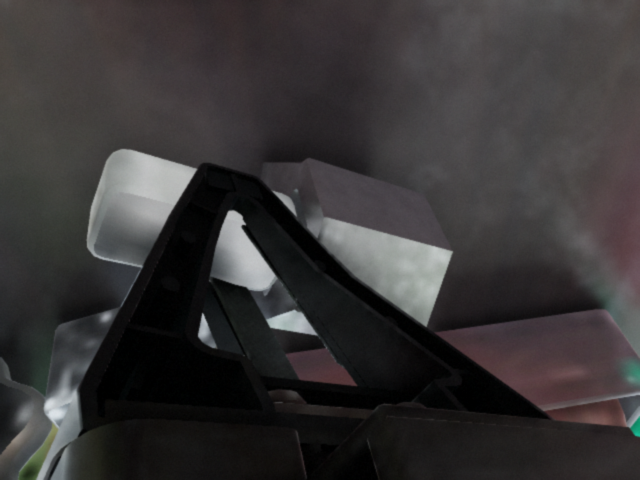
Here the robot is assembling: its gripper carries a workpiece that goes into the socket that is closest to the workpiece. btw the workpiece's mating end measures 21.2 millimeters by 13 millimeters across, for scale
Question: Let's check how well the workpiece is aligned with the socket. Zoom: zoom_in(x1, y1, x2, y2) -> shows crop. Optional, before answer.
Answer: zoom_in(80, 100, 460, 480)
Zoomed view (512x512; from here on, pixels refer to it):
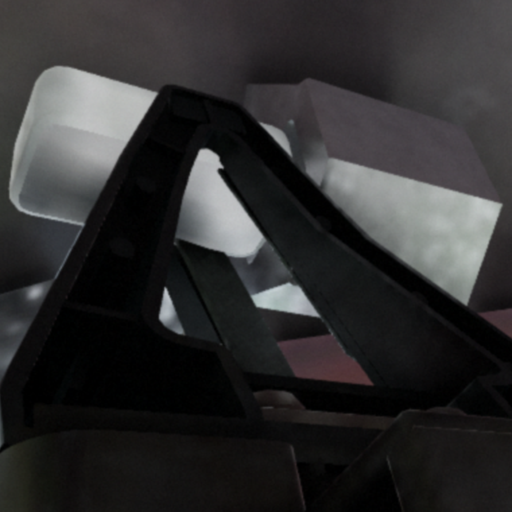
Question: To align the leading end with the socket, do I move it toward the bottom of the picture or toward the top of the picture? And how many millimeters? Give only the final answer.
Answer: Up, 0.8 mm
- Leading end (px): x=274, y=197
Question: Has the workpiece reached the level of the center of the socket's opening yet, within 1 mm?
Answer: Yes
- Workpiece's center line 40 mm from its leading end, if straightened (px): x=38, y=142
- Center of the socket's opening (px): x=269, y=192
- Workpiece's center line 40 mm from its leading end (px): x=38, y=140
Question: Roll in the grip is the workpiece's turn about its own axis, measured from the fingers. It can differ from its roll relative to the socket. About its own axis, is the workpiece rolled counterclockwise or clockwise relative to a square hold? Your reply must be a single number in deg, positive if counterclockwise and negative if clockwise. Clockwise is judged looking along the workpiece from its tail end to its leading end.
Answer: -1
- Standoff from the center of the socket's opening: 0.6 mm
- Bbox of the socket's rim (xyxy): [237, 115, 307, 268]
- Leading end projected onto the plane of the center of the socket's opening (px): x=277, y=198
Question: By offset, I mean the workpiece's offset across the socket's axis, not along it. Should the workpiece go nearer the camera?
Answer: No
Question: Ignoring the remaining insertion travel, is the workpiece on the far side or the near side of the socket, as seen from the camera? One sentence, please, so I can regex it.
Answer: It is on the near side.
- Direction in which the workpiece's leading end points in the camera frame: [0.87, 0.22, 0.45]
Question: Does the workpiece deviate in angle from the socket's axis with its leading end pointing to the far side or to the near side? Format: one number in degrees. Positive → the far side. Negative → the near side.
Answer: 0
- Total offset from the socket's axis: 4.1 mm
